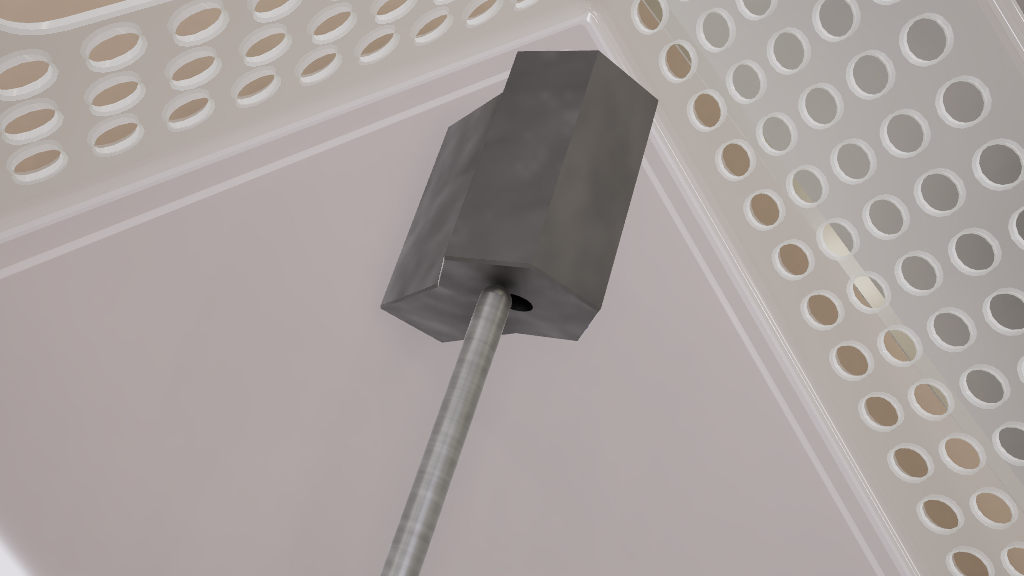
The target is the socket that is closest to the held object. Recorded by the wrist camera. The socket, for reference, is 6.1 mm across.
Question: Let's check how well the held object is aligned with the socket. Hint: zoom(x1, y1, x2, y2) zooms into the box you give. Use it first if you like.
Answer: zoom(370, 220, 600, 450)
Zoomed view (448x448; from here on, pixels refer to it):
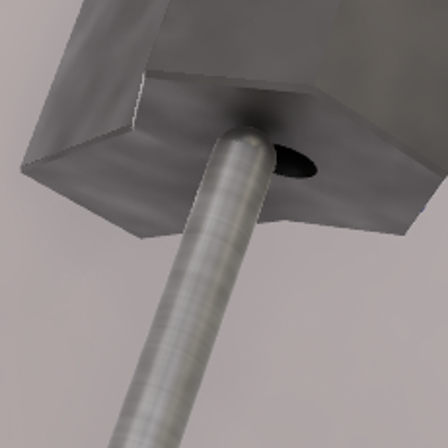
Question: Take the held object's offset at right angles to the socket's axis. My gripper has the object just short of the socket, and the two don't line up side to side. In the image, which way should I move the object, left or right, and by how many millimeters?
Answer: Right, 3 mm
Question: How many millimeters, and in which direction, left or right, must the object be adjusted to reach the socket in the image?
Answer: 3 mm, right
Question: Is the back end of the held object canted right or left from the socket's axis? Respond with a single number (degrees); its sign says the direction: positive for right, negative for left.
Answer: -1
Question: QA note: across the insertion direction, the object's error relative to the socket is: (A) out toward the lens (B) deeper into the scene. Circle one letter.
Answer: A
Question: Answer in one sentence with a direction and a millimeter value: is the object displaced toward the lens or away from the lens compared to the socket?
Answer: It is displaced 4 mm toward the lens.
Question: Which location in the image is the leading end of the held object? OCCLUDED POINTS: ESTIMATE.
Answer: [253, 130]
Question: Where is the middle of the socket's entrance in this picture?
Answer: [280, 160]
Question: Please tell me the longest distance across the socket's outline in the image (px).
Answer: 76
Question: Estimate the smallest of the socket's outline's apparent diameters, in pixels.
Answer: 29
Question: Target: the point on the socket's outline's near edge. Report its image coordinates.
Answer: [285, 146]
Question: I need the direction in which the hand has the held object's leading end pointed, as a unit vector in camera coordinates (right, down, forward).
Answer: [0.30, -0.87, 0.40]
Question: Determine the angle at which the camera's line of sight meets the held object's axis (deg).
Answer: 67
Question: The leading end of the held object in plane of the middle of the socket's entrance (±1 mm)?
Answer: Yes
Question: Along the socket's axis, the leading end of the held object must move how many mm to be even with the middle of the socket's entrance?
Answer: 0 mm
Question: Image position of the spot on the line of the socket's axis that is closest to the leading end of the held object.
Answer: [280, 161]
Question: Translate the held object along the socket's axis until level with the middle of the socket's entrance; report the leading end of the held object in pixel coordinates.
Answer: [254, 129]
